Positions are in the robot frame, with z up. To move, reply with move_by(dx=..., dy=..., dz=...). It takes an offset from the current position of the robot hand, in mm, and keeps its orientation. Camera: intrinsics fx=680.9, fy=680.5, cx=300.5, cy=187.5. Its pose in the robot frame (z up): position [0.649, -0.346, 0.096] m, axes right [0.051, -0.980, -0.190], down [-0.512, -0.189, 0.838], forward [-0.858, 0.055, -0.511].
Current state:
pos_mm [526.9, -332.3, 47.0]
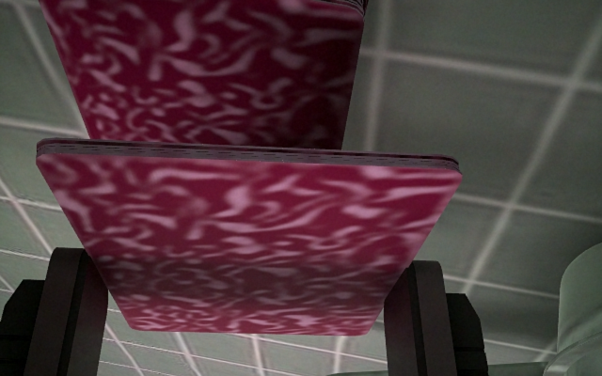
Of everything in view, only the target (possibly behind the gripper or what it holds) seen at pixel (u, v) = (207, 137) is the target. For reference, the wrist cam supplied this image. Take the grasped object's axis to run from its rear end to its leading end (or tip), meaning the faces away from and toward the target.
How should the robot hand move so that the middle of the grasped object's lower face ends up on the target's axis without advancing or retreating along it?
move_by(dx=-2.0, dy=15.5, dz=0.0)
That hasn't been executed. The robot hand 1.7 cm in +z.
move_by(dx=0.0, dy=0.0, dz=17.0)
